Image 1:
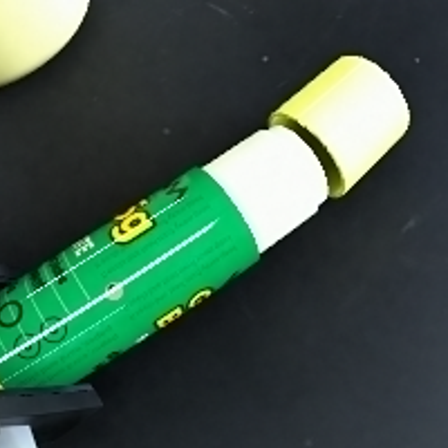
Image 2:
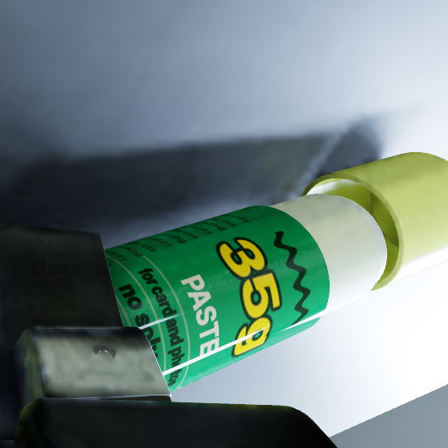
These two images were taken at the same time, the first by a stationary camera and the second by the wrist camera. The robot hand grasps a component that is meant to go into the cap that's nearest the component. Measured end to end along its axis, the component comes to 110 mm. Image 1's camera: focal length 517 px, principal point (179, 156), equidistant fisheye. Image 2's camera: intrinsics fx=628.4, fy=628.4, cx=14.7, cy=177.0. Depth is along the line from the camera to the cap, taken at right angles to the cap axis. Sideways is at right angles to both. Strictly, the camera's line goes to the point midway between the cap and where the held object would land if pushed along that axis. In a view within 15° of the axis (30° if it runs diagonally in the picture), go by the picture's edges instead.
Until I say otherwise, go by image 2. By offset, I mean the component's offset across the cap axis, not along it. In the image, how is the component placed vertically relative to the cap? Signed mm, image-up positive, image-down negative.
-1.9 mm
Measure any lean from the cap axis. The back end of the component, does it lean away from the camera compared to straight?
No
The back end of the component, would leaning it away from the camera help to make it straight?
Yes
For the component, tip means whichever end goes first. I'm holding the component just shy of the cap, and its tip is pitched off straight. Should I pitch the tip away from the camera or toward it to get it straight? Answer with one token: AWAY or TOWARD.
TOWARD
